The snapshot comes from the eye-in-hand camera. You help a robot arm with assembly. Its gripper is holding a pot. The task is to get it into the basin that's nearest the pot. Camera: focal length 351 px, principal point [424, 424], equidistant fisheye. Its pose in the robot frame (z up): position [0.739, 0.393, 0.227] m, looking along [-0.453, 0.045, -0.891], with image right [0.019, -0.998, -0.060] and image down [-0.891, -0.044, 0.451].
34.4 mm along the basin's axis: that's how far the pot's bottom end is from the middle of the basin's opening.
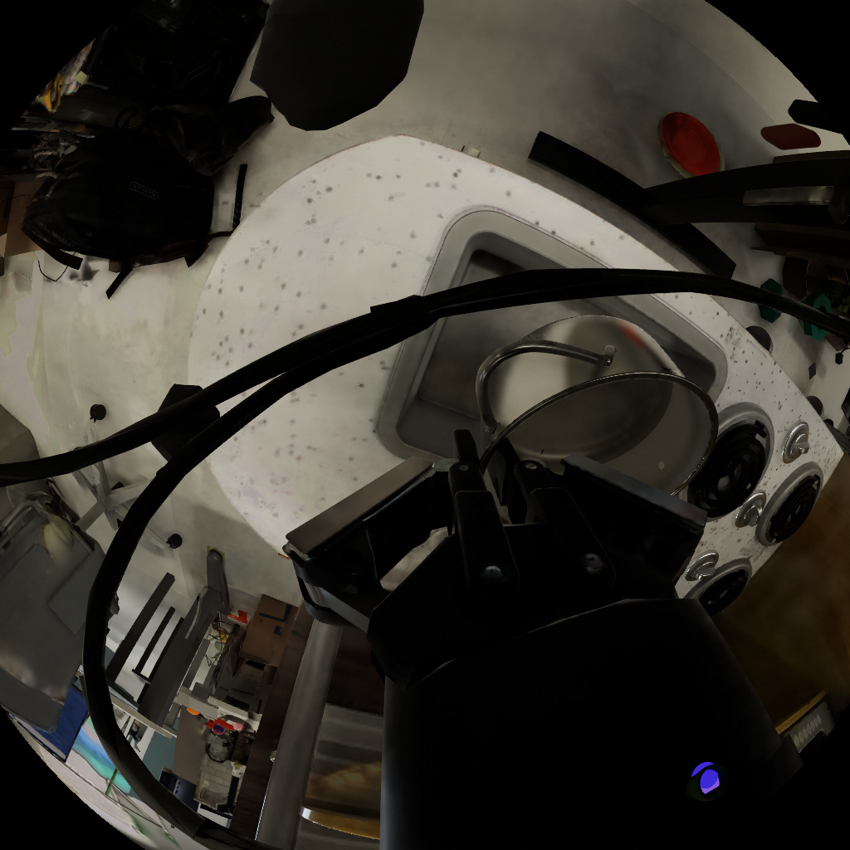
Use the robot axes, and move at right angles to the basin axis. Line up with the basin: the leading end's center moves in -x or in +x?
-x
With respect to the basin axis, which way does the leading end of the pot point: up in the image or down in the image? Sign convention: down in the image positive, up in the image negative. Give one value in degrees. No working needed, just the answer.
-20
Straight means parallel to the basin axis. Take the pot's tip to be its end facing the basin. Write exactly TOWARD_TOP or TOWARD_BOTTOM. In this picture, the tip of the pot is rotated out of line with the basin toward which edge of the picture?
TOWARD_TOP
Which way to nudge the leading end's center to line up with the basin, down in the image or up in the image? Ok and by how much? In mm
down, 18.9 mm
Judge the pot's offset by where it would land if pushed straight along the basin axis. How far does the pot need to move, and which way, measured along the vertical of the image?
18.9 mm toward the bottom
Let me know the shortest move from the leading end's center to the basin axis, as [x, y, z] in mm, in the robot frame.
[-18.6, -16.1, 0.0]
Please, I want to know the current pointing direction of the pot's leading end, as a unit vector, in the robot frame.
[0.35, 0.00, -0.94]
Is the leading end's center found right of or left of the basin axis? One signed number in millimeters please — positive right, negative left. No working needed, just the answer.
-15.7
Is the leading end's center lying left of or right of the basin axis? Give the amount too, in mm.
left, 15.7 mm
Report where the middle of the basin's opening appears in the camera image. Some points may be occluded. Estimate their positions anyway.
[575, 401]
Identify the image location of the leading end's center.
[575, 393]
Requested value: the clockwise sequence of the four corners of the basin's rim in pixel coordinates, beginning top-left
[475, 226], [720, 370], [624, 518], [391, 439]
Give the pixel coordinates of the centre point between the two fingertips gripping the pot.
[478, 445]
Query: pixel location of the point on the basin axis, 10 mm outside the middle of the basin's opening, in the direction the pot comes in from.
[580, 406]
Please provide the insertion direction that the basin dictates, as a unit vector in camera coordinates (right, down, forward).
[0.06, -0.45, 0.89]
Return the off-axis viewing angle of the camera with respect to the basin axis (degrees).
30°
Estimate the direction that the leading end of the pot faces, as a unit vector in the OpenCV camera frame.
[0.06, -0.73, 0.68]
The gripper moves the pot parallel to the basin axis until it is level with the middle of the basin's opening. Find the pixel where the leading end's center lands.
[559, 375]
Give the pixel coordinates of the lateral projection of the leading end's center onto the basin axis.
[592, 422]
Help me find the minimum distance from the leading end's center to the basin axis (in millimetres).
24.6 mm
